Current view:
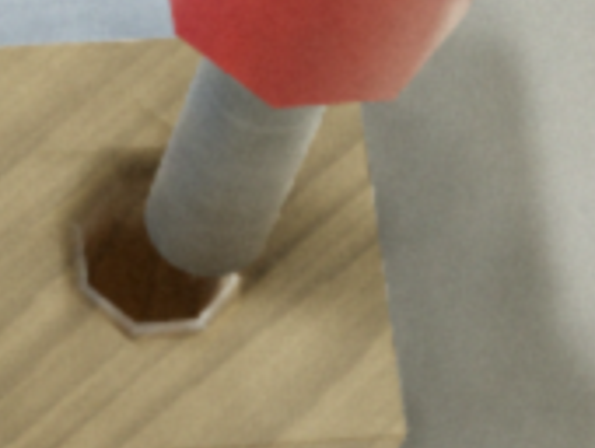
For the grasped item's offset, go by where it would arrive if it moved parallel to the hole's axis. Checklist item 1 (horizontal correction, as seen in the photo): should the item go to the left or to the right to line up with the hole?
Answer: Left
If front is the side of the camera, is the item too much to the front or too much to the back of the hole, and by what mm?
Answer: Too much to the back, 1.9 mm.
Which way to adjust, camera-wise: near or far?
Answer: Near.
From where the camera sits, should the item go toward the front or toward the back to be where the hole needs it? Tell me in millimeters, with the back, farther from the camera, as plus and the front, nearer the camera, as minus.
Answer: -1.9 mm
